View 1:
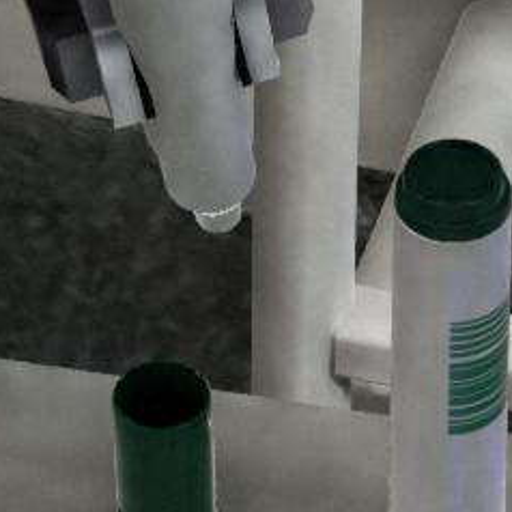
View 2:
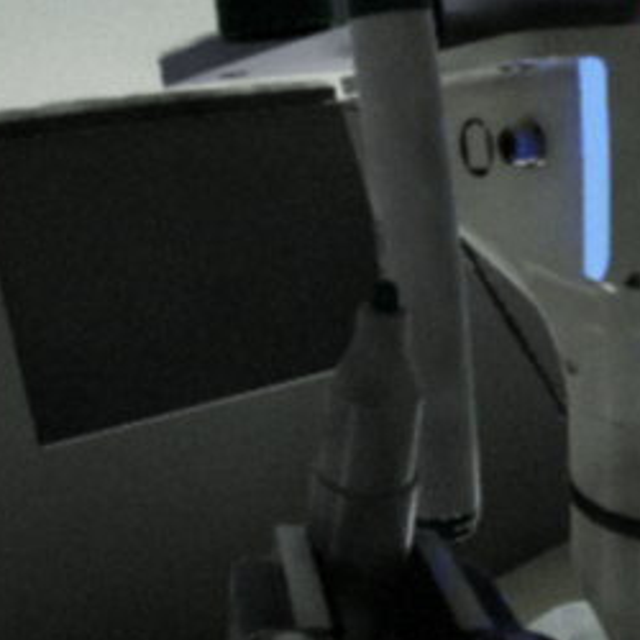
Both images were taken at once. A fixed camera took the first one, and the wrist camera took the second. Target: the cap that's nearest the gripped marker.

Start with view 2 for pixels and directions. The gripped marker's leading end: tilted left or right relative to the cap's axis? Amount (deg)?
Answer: 11.0° right
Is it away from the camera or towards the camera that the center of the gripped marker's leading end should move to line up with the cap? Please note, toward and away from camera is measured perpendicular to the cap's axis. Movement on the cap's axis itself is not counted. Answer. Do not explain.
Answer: Towards
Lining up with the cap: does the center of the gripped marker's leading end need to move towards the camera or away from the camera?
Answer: Towards
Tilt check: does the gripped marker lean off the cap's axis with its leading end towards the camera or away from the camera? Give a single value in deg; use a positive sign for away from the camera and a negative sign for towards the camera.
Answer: -10.8
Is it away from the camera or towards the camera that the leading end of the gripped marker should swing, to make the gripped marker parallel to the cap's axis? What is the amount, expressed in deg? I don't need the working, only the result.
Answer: 10.8° away
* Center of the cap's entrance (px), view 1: (161, 395)
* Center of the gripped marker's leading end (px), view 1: (222, 227)
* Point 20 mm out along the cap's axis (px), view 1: (160, 307)
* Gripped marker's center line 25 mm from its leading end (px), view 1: (203, 142)
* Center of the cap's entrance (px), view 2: (279, 32)
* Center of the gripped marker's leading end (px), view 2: (386, 281)
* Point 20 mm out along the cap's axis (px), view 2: (301, 178)
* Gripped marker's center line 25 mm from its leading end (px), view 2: (370, 441)
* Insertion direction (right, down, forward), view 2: [-0.15, -0.97, -0.21]
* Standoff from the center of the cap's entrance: 3.56 cm
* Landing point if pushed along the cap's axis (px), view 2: (350, 23)
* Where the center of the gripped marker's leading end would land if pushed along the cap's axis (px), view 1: (222, 387)
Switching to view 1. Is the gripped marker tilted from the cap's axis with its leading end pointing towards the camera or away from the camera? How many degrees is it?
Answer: 14.0° away
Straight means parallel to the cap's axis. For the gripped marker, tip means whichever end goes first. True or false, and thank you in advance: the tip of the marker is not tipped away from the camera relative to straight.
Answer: False
